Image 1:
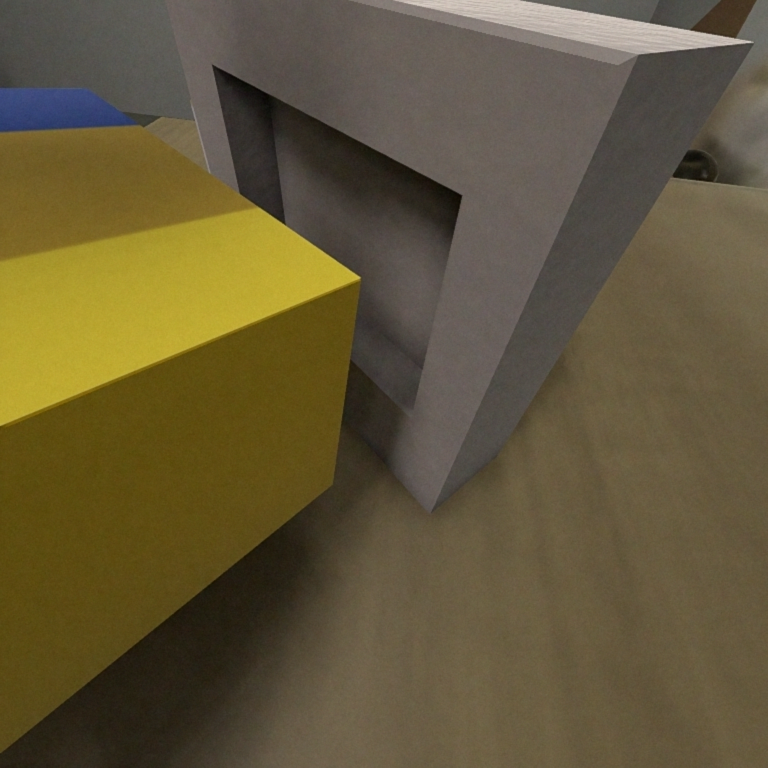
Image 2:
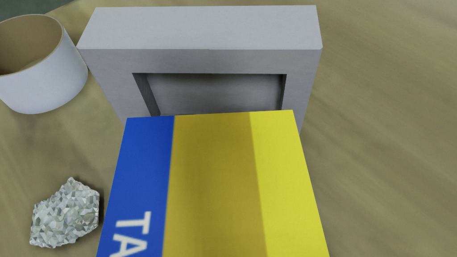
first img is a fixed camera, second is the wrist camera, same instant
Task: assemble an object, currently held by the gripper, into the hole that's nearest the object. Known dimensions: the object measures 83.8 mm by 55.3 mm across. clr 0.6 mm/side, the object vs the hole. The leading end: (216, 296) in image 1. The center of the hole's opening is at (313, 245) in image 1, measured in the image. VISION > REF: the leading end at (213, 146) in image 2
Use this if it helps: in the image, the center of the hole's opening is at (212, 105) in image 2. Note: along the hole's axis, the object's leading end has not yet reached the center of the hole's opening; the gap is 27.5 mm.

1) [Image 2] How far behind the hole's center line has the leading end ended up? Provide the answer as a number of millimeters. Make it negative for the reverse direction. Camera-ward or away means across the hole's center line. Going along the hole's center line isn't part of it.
2.3
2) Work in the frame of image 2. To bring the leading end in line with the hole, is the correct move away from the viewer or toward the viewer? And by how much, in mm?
Toward, 2.3 mm
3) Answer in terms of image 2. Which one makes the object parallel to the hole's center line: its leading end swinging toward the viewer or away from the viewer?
Toward
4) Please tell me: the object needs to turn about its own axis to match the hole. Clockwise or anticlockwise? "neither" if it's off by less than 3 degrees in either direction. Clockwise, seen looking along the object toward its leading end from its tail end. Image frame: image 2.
neither
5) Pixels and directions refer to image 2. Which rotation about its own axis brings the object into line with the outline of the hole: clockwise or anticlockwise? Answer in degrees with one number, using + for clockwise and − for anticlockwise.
-2
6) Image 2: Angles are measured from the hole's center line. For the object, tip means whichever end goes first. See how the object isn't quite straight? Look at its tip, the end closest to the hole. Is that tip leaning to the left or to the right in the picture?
Left
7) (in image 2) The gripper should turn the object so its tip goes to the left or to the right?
So the tip goes to the right.
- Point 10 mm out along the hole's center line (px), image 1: (278, 257)
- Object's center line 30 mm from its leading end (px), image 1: (56, 351)
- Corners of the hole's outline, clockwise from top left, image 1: (211, 64), (462, 195), (411, 418), (255, 265)
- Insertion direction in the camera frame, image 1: [0.77, -0.45, 0.46]
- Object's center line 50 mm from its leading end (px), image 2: (215, 231)
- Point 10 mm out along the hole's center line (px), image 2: (211, 118)
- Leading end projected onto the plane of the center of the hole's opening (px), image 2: (217, 108)
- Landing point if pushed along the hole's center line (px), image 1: (320, 259)
